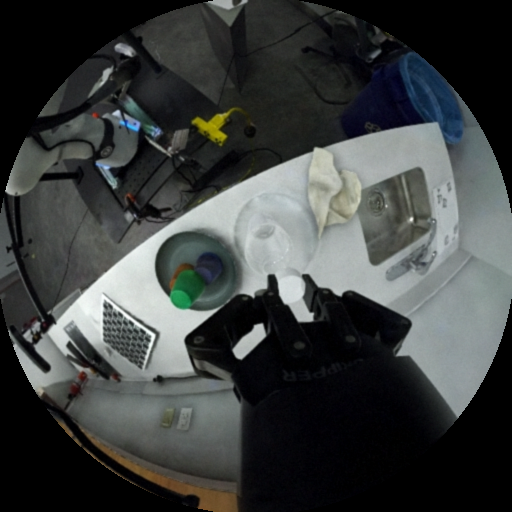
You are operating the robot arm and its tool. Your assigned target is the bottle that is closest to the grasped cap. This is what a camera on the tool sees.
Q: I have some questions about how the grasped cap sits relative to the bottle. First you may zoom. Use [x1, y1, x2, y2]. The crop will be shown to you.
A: [210, 220, 310, 320]
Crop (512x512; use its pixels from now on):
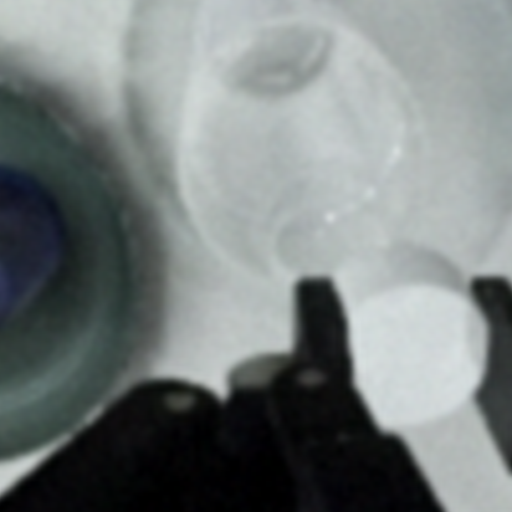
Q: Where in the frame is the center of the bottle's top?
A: [322, 228]
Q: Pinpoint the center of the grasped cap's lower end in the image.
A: [395, 312]
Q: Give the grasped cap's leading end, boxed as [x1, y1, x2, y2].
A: [318, 242, 469, 376]
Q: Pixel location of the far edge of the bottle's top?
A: [342, 289]
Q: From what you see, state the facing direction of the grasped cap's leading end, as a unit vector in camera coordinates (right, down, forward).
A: [-0.01, -0.35, 0.94]
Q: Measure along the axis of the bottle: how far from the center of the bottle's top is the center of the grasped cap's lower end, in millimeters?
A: Hard to tell at this size: about 36 to 58 mm. A closer look would help.
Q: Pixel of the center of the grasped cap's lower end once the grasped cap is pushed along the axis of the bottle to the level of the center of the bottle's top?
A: [366, 233]
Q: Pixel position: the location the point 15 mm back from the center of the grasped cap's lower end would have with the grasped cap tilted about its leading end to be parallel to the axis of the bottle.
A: [409, 350]
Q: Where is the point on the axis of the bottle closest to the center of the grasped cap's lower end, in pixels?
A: [343, 306]
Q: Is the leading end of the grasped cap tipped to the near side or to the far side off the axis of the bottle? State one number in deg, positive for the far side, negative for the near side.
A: -1
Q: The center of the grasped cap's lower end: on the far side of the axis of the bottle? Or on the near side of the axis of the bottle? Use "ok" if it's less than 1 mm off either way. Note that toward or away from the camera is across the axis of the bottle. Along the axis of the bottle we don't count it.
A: Far side
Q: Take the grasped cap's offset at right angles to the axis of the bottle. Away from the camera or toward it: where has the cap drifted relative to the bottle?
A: Away from it
